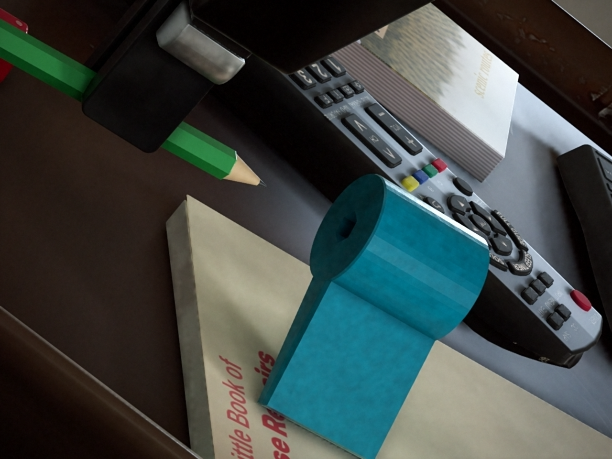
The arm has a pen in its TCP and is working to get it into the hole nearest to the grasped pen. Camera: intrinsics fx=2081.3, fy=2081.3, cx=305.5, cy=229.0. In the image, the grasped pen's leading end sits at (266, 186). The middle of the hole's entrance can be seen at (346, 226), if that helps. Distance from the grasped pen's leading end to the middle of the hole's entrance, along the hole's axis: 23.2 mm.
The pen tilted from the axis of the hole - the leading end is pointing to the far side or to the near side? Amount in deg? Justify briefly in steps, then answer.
If it were straight, the pen would be seen about 68° from end-on
It's seen about 68° from end-on
Its back end leans 68 - 68 = 0°
Answer: 0°
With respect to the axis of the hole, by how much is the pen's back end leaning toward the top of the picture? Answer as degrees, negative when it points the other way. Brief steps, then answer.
Leading end at (266, 186)
50 mm back along its center line: (92, 89)
If it were straight, that would be at (94, 85)
The difference has a component of 4.2 px toward the bottom of the picture
At about 4.3 px/mm, that's 4.2 / 4.3 = 1.0 mm
Its back end leans asin(1.0 / 50) = 1° that way, so its leading end points toward the top of the picture
Answer: -1
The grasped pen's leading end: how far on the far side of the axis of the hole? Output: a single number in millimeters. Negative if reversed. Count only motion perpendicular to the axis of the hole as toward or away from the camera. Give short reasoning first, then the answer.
Leading end at (266, 186), hole at (346, 226)
Gap along the axis ≈ 23.2 mm
Pushed straight in, it lands at (342, 231)
Its miss has a component of 1.5 px to the far side
Scale that way ≈ 1.66 px/mm
Offset = 1.5 / 1.66 = 0.9 mm
Answer: 0.9
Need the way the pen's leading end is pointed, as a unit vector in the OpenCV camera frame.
[0.80, 0.45, 0.39]
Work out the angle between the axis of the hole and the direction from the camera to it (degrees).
66°
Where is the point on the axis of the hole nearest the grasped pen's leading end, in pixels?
(270, 182)
